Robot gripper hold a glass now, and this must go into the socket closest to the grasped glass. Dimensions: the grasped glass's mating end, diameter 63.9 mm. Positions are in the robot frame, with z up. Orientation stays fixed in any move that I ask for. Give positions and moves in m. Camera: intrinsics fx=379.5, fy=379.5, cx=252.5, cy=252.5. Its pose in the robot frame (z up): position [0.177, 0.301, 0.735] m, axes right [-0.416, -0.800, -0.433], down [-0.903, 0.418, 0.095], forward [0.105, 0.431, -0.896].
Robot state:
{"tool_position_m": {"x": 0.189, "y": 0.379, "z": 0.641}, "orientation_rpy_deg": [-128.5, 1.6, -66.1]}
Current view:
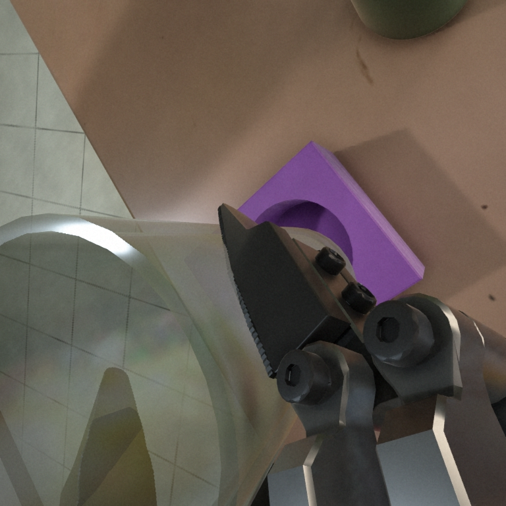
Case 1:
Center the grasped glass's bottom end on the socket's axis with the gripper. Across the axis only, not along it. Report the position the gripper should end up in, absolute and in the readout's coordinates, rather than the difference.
{"x": 0.205, "y": 0.383, "z": 0.641}
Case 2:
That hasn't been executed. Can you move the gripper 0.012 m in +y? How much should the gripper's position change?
{"x": 0.000, "y": 0.012, "z": 0.000}
